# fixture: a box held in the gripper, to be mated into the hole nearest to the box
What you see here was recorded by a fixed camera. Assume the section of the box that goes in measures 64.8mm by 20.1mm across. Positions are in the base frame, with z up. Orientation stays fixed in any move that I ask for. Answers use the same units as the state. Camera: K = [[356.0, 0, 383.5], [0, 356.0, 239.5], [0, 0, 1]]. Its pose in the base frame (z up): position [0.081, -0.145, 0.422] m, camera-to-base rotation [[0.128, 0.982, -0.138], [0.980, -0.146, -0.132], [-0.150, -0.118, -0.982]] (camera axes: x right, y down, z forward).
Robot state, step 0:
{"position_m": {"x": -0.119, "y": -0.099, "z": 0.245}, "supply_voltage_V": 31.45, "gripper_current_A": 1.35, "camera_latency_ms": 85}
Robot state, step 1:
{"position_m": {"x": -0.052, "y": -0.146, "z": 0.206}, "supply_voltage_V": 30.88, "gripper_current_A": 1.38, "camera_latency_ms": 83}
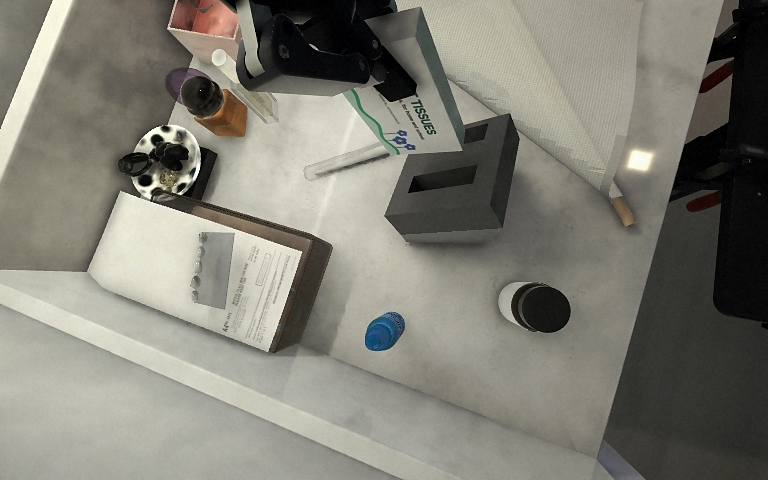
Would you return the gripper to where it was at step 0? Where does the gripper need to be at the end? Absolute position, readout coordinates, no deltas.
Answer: {"x": -0.119, "y": -0.099, "z": 0.245}
